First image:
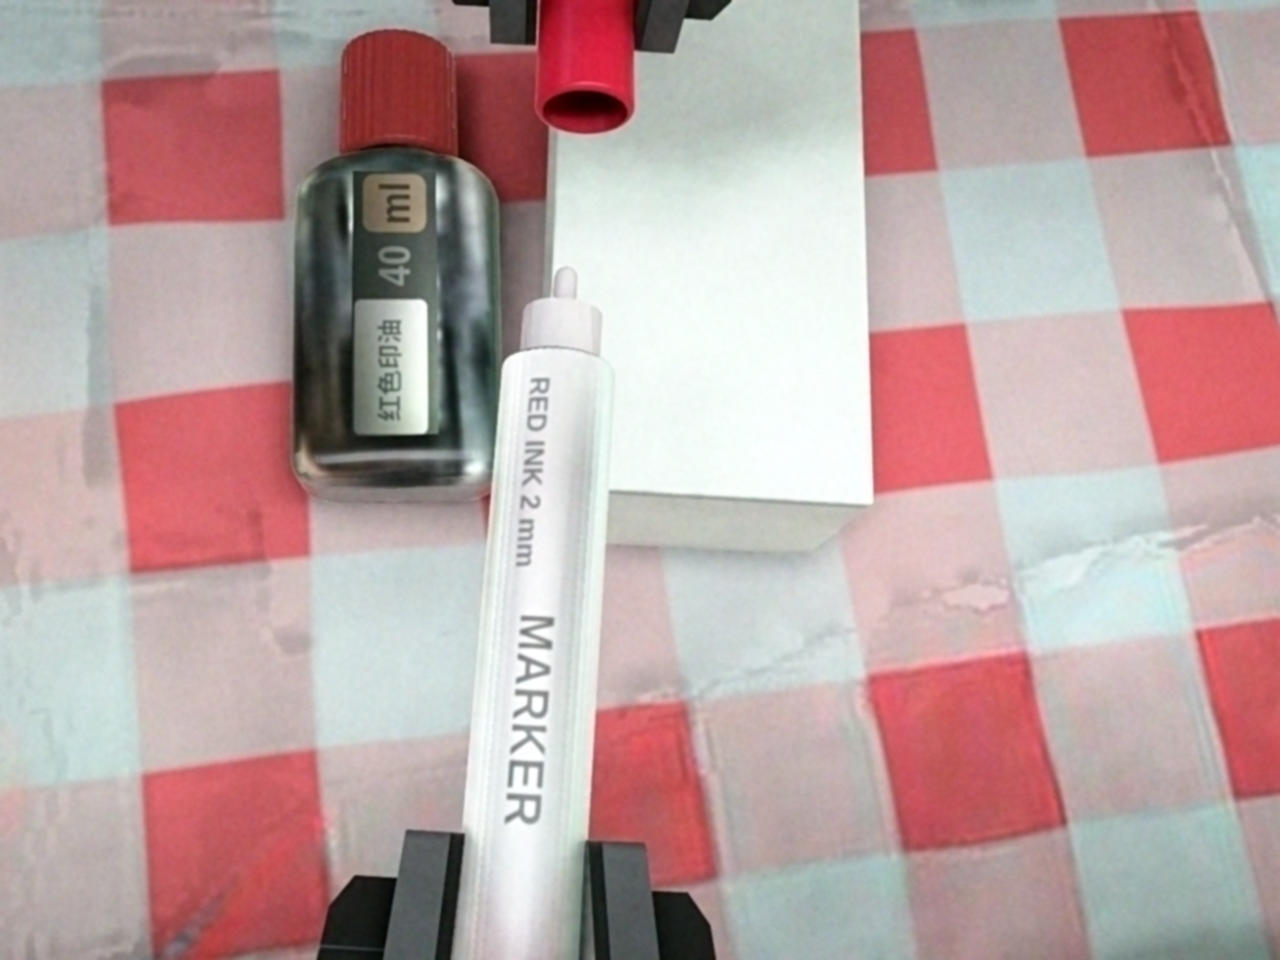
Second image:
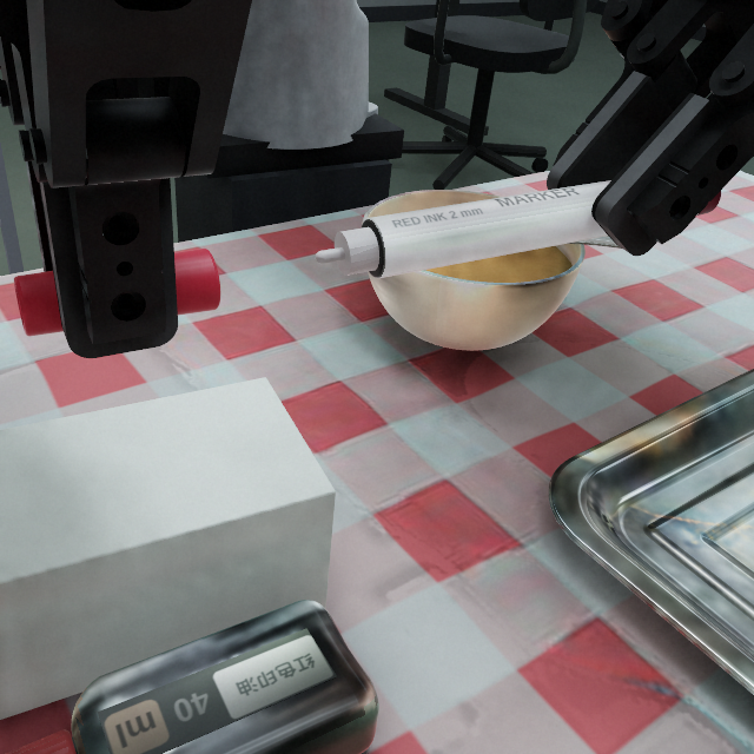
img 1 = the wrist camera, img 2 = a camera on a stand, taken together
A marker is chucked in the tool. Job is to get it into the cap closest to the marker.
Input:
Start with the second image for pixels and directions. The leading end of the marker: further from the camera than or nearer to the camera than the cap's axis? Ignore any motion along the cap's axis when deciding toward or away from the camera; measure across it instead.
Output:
nearer

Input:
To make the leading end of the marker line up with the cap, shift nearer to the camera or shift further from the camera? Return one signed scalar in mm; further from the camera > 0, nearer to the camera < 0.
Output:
+3.4

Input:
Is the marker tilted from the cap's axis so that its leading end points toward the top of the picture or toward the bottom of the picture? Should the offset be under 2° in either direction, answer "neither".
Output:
neither

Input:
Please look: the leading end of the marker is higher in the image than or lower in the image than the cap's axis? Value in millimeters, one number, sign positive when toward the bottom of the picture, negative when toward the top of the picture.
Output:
-1.3

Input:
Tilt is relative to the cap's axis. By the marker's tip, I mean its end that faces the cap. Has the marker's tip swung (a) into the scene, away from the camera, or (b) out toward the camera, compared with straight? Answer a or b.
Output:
a

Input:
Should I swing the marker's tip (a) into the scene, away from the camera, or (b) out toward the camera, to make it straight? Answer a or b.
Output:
b
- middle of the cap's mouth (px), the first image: (585, 112)
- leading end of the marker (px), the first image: (566, 267)
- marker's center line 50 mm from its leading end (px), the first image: (539, 637)
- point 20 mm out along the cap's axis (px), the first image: (583, 245)
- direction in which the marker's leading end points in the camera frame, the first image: [0.05, -0.95, 0.30]
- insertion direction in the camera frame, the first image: [0.00, -0.97, 0.23]
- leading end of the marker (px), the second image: (315, 258)
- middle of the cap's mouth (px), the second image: (211, 278)
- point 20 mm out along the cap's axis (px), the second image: (293, 267)
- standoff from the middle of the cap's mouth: 24.5 mm
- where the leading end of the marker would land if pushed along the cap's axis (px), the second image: (214, 272)
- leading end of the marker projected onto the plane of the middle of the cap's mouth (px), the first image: (569, 101)
